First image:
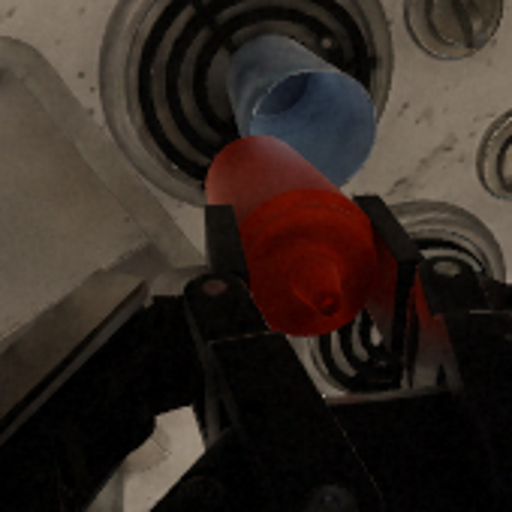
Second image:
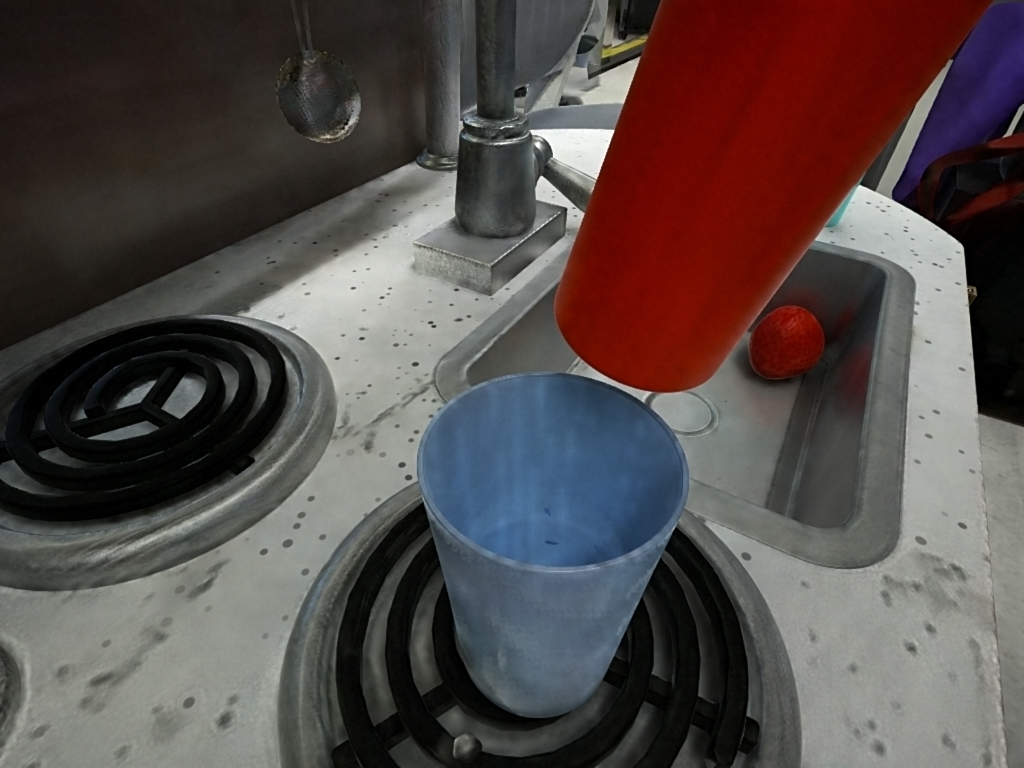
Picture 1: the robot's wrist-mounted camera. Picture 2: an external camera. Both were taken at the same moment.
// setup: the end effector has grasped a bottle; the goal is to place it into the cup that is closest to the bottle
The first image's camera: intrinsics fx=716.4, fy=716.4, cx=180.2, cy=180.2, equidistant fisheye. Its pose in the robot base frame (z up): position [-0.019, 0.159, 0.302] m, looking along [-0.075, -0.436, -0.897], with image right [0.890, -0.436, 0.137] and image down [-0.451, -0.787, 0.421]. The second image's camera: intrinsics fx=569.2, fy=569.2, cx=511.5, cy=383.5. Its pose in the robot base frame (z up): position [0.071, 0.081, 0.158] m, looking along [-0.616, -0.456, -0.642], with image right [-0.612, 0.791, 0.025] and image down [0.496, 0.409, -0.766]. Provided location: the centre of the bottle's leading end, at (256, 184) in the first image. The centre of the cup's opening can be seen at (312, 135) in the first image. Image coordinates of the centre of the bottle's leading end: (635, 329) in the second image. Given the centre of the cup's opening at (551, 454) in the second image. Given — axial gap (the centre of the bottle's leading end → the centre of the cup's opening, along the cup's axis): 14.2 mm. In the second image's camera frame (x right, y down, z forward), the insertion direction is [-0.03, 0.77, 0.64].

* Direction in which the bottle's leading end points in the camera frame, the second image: [-0.22, 0.64, 0.74]
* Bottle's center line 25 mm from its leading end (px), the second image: (695, 217)

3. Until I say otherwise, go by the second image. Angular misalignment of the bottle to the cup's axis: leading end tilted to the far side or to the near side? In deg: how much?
7° to the far side

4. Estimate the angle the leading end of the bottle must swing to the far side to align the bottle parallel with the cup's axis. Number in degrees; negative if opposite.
-7

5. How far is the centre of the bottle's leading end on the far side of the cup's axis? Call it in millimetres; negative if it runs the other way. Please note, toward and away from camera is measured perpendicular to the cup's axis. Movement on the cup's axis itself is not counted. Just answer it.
22.5
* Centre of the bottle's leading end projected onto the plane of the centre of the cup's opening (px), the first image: (246, 166)

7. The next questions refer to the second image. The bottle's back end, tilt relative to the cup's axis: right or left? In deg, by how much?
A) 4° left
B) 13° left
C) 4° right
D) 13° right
D

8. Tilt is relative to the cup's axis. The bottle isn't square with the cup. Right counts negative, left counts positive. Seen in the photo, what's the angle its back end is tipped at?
-13°
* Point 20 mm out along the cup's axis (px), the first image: (331, 158)
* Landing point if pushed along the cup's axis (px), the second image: (624, 386)
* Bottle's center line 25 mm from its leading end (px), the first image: (267, 202)
